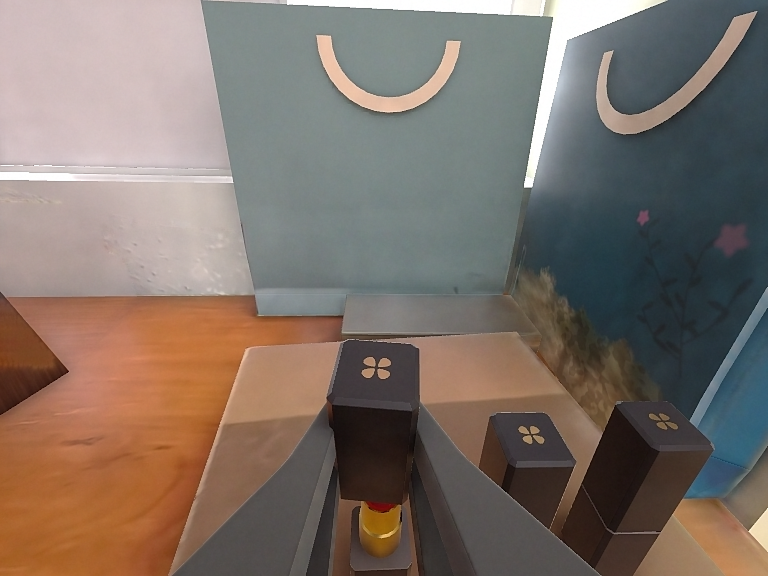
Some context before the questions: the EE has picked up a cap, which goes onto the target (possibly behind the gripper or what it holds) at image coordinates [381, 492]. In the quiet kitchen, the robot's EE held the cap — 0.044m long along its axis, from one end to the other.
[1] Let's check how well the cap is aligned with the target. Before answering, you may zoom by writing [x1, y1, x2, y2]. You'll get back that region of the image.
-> [240, 270, 510, 540]
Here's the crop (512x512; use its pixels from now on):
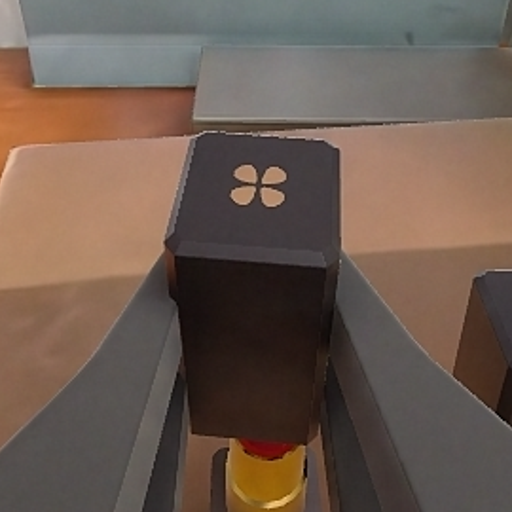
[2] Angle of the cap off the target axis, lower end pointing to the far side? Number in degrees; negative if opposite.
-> 8.2
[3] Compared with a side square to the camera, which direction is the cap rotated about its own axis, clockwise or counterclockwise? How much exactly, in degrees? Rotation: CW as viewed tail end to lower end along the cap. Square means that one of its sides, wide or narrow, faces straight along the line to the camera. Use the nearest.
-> 4.8 degrees clockwise
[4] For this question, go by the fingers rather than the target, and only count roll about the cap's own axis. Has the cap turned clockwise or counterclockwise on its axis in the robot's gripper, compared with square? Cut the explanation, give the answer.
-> Clockwise
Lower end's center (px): [255, 372]
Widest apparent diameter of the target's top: 77 px
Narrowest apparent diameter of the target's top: 74 px
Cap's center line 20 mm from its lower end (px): [257, 298]
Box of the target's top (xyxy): [229, 385, 306, 460]
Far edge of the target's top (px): [269, 385]
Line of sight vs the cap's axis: 28.4 degrees
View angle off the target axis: 33.3 degrees
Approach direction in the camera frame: [-0.03, 0.90, 0.44]
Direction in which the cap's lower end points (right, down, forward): [-0.02, 0.82, 0.57]
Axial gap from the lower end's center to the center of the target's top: 12.0 mm
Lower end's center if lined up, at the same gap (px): [270, 374]
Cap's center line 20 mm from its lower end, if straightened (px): [257, 282]
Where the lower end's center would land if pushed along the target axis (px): [254, 419]
